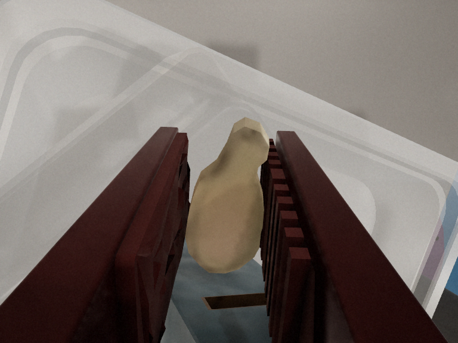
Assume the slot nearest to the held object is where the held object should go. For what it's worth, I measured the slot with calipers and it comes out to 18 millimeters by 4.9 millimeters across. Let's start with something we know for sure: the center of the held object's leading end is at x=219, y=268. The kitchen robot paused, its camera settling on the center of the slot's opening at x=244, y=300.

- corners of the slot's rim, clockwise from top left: x=203, y=297, x=272, y=292, x=284, y=303, x=211, y=309
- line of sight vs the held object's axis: 43°
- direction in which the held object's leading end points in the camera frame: [-0.15, 0.84, 0.52]
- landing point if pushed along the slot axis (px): x=214, y=295
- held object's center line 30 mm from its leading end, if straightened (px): x=244, y=131

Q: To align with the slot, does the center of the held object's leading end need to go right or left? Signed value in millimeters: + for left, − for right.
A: -7

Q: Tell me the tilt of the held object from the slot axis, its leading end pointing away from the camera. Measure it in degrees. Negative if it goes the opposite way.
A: 23

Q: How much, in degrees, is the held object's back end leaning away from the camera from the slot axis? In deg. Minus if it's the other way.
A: -23

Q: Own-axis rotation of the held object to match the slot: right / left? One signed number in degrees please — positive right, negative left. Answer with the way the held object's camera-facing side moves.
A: 18

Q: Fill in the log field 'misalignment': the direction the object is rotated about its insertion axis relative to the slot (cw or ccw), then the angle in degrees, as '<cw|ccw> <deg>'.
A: cw 18

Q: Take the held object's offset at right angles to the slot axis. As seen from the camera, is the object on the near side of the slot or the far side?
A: near

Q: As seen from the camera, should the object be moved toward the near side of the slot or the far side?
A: far
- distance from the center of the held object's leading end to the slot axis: 7 mm
